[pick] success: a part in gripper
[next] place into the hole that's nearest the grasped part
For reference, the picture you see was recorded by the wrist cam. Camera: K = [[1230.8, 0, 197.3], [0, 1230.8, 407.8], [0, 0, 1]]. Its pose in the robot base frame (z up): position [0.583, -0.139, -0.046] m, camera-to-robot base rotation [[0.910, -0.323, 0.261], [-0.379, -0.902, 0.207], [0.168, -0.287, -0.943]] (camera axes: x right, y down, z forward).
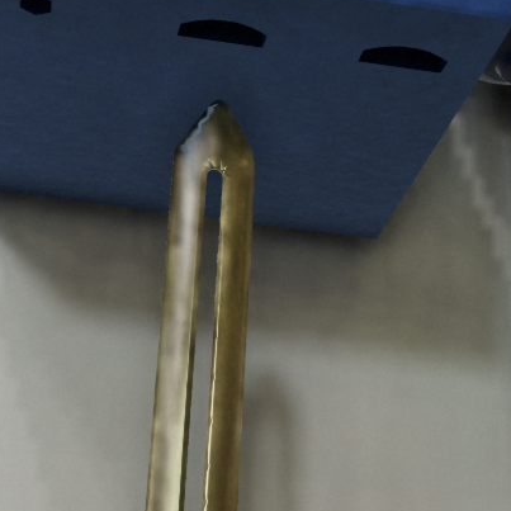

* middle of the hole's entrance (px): [223, 31]
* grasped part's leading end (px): [220, 101]
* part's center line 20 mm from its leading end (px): [208, 253]
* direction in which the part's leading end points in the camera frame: [0.07, -0.95, 0.31]
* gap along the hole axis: 7.7 mm
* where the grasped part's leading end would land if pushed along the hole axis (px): [224, 45]
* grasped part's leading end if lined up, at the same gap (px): [218, 88]
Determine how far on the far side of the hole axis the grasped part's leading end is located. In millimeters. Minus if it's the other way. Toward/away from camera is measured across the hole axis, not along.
2.8
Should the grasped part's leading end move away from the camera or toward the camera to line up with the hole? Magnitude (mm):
2.8 mm toward
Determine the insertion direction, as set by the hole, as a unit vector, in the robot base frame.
[0.45, 0.89, 0.00]
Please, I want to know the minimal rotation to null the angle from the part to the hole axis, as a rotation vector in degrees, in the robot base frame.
[0, 0, 0]
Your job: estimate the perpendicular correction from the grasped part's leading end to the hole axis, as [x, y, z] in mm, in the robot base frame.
[-0.6, 0.3, 2.7]
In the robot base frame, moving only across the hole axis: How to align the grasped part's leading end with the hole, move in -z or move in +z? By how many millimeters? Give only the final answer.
2.7 mm +z
